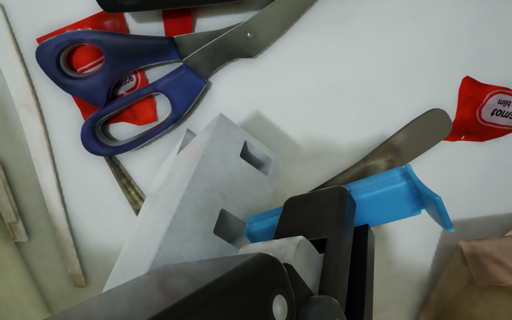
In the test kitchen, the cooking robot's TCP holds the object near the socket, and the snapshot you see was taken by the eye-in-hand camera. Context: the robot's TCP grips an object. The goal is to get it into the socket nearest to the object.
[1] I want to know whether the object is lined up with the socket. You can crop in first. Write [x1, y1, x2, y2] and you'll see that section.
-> [180, 70, 430, 320]
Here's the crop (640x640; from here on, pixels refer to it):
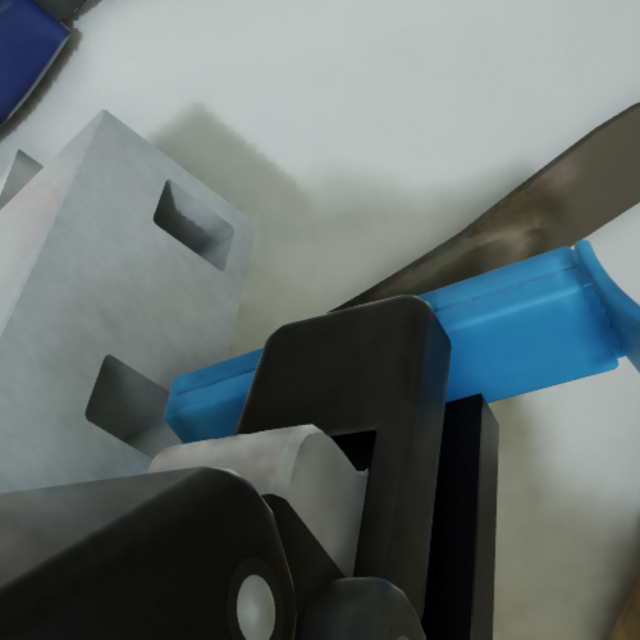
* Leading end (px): (191, 427)
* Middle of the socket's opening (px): (139, 411)
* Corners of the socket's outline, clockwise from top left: (106, 351), (190, 405), (174, 472), (83, 417)
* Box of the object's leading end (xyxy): [159, 375, 220, 480]
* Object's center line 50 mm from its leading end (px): (554, 321)
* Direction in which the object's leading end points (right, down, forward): [-0.83, 0.34, 0.44]
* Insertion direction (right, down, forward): [-0.62, 0.45, 0.65]
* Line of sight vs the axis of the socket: 40.0°
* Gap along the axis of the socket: 2.9 mm
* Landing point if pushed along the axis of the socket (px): (179, 433)

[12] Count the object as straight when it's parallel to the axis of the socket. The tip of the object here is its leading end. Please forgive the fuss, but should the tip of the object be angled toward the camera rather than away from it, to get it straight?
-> No

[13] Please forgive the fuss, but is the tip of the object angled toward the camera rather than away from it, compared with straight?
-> Yes

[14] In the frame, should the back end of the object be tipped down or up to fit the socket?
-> up

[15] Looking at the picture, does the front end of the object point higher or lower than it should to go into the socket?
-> higher

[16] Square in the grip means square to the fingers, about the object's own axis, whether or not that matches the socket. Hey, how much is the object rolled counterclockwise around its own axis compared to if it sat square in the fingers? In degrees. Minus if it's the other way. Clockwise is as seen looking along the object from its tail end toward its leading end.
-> +0.9

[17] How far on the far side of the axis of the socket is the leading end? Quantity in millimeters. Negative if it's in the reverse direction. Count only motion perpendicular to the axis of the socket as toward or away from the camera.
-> +4.8

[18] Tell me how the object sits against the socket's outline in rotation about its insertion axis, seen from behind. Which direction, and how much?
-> Clockwise, 6.5 degrees

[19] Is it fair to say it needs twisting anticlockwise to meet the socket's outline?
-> Yes
